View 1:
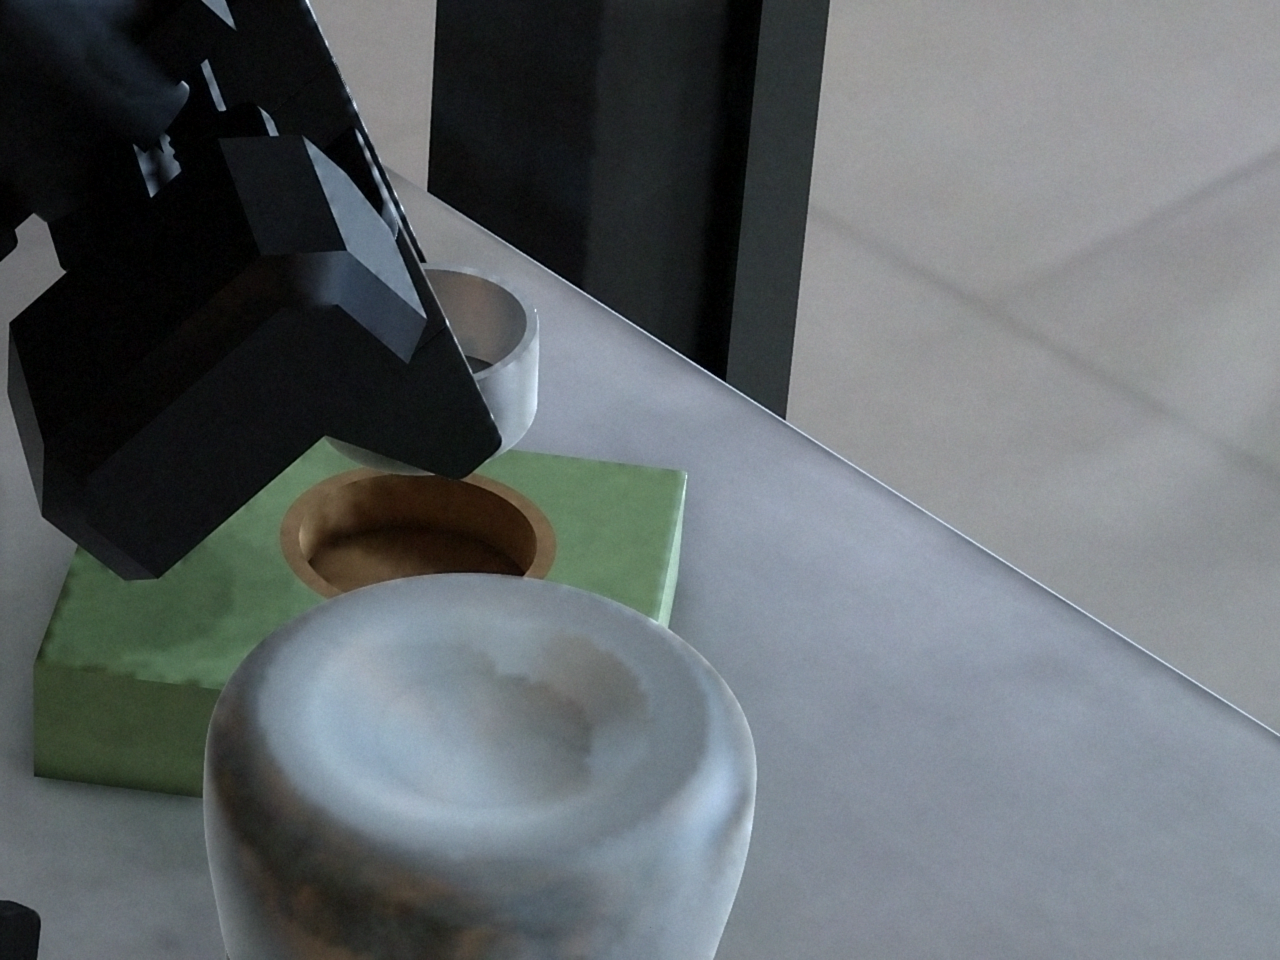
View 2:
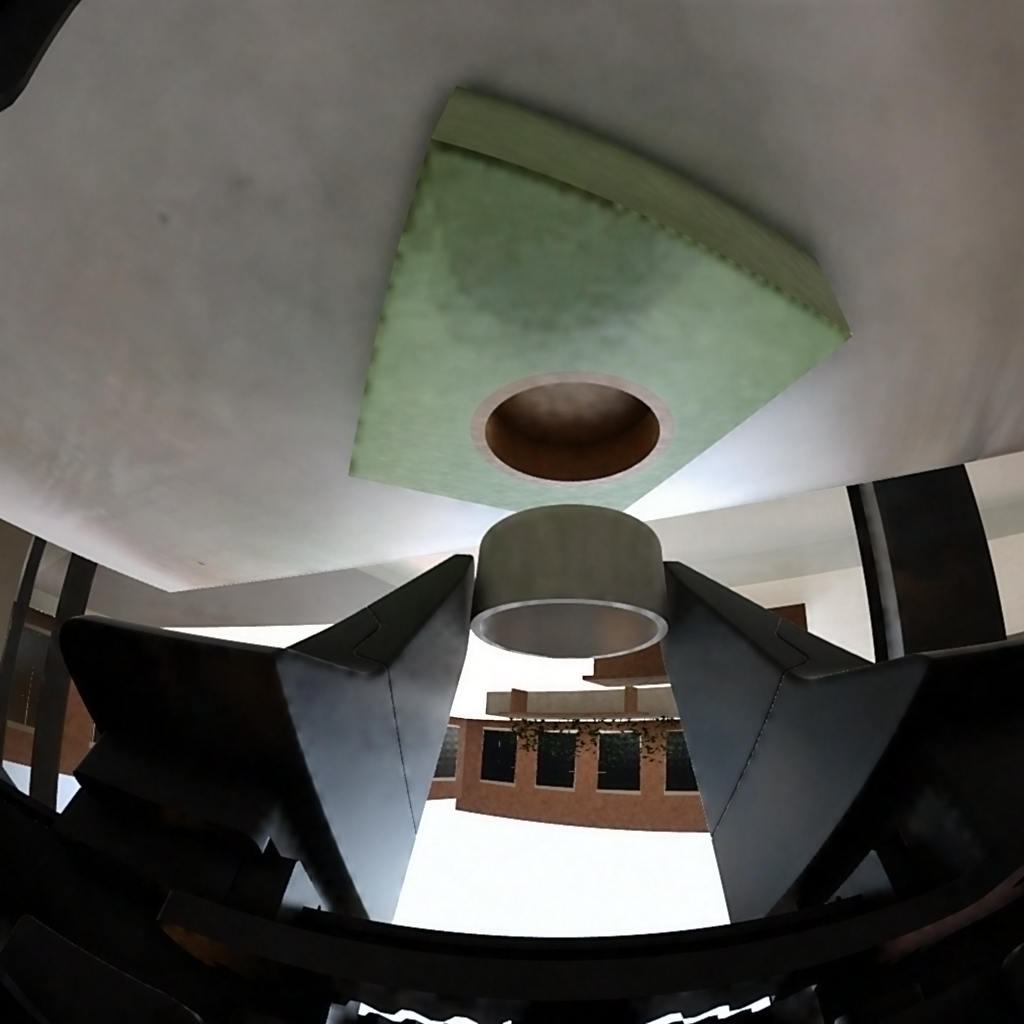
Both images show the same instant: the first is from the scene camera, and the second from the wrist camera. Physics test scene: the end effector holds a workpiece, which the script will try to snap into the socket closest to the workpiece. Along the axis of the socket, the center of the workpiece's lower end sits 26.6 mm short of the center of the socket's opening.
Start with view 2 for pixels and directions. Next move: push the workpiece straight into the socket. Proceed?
Not yet. Swing the workpiece's tail end 5 degrees away from the camera, pivoting on its leading end. Then push it straight in.
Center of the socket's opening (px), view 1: [418, 539]
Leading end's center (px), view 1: [426, 416]
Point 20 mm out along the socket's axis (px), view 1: [423, 446]
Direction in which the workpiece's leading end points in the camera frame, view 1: [0.02, 0.80, 0.60]
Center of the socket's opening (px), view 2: [572, 439]
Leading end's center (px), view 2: [571, 546]
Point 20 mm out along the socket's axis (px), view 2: [572, 517]
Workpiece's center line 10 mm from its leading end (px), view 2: [570, 590]
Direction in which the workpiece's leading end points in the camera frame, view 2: [0.07, -0.86, 0.50]
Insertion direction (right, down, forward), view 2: [0.06, -0.90, 0.42]
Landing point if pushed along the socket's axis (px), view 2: [571, 439]
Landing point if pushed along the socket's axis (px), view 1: [419, 540]
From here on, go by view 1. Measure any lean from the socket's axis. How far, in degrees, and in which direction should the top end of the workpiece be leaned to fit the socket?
5° to the right
